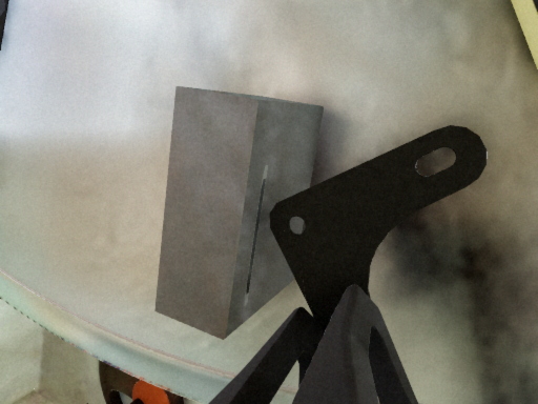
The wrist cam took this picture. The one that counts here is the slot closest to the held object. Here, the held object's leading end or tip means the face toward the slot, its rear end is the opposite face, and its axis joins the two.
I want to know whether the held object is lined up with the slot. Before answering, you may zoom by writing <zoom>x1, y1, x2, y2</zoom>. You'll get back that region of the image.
<zoom>140, 10, 470, 340</zoom>
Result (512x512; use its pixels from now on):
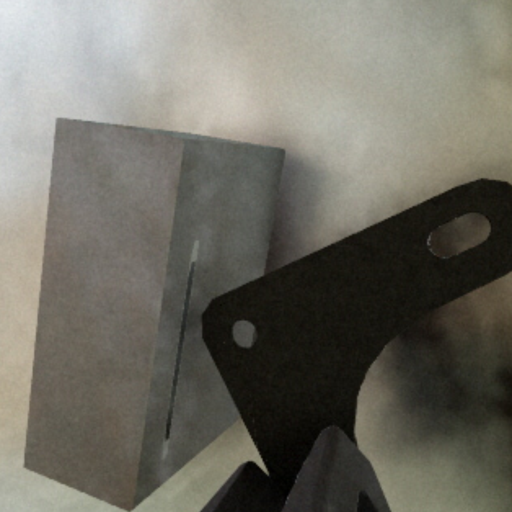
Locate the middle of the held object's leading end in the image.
(201, 315)
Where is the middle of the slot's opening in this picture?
(179, 354)
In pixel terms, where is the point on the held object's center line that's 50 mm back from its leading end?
(408, 405)
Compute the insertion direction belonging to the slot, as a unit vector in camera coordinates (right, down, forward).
[-0.89, -0.24, 0.38]
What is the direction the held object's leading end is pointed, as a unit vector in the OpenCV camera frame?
[-0.85, -0.36, 0.39]
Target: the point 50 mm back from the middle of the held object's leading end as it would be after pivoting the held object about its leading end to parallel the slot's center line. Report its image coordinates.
(419, 375)
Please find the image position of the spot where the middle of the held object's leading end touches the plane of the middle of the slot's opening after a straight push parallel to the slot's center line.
(182, 310)
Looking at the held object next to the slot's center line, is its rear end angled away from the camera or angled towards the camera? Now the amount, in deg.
towards, 0.2°
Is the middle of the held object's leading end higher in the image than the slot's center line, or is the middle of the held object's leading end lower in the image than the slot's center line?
higher
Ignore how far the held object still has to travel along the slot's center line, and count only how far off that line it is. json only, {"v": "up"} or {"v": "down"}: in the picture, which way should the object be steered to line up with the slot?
{"v": "down"}
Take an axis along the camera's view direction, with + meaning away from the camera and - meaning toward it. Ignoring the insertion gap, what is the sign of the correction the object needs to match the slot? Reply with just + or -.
+
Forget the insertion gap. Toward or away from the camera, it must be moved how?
Away from the camera
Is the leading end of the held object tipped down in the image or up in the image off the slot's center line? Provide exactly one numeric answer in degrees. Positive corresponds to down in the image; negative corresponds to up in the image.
-7.5
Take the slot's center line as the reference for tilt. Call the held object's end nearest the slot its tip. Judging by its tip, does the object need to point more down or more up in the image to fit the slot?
down
